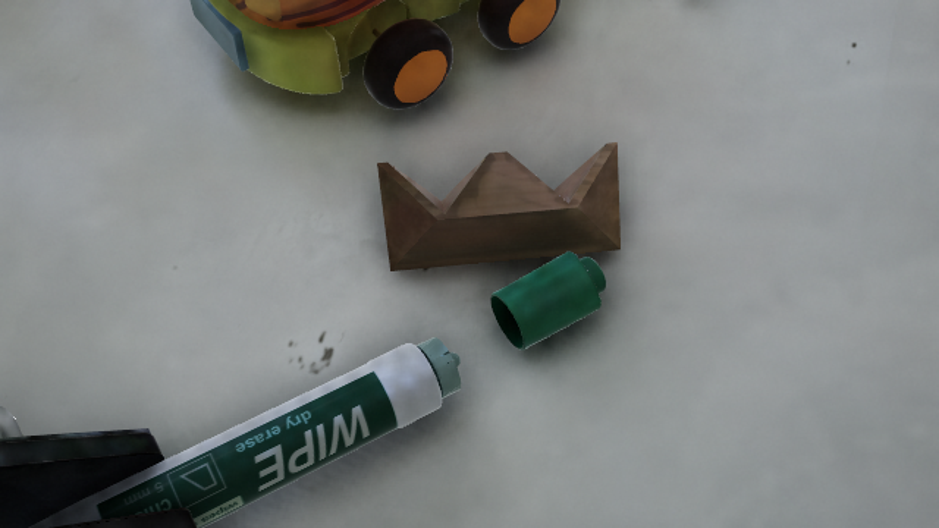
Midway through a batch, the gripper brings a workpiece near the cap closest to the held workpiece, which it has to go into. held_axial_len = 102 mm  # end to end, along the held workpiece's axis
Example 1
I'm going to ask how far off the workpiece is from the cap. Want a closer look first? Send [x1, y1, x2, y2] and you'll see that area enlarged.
[270, 190, 590, 510]
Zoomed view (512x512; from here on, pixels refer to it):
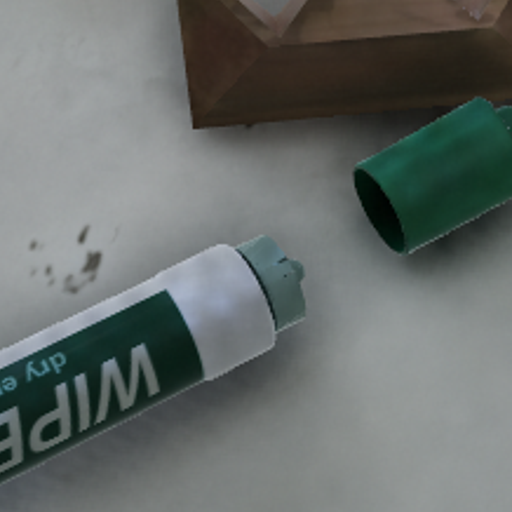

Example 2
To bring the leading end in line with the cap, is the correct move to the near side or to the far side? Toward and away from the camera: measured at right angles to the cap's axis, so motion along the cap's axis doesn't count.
Far side

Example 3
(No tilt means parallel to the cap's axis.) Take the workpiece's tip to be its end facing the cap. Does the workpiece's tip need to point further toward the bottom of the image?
No
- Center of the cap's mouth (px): (379, 210)
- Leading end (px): (303, 266)
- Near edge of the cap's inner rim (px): (391, 203)
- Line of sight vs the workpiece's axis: 73.0°
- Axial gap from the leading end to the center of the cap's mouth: 0.016 m
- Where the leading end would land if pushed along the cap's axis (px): (392, 217)
